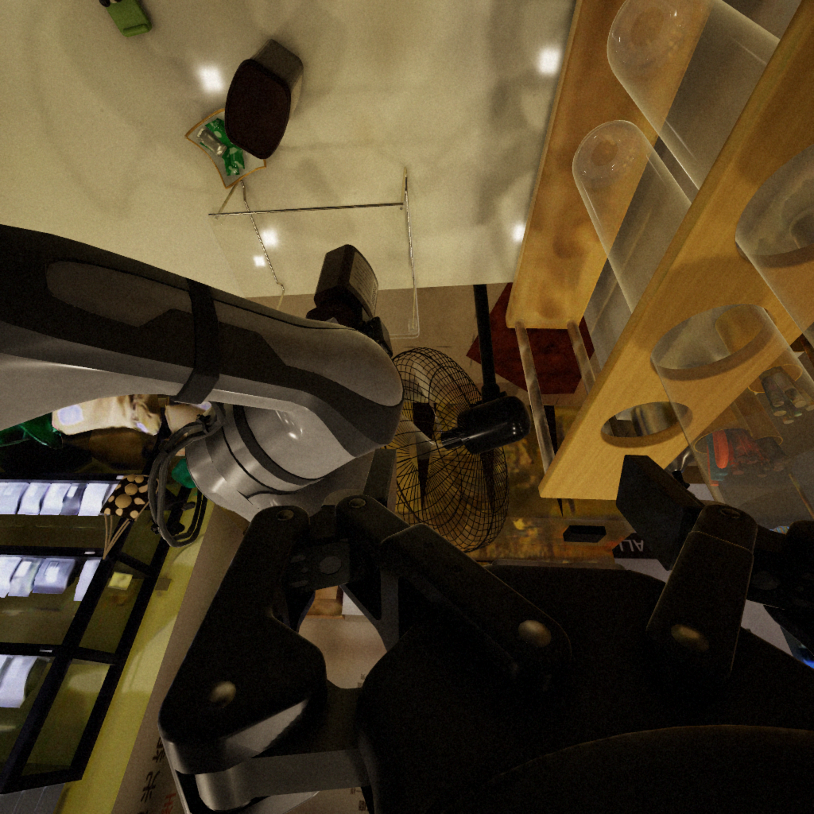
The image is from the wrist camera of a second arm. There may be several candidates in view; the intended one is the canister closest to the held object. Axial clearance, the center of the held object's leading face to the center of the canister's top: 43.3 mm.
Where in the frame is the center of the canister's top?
[344, 313]

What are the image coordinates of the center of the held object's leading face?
[340, 334]

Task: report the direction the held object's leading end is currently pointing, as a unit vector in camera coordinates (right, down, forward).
[-0.05, -0.63, 0.77]

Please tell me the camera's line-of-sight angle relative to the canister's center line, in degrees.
42

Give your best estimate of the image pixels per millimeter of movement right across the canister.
0.7

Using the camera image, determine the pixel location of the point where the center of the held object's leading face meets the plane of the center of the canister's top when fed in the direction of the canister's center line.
[344, 313]

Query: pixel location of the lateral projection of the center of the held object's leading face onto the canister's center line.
[340, 334]

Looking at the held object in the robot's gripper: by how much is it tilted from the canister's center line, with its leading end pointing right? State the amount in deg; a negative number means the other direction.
-1

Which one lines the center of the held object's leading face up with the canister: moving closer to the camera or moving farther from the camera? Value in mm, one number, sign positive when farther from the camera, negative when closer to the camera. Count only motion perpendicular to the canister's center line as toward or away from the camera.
+0.2

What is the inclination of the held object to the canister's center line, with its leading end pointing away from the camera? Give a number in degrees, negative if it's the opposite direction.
+15

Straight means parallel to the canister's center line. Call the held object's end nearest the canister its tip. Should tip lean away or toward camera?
toward
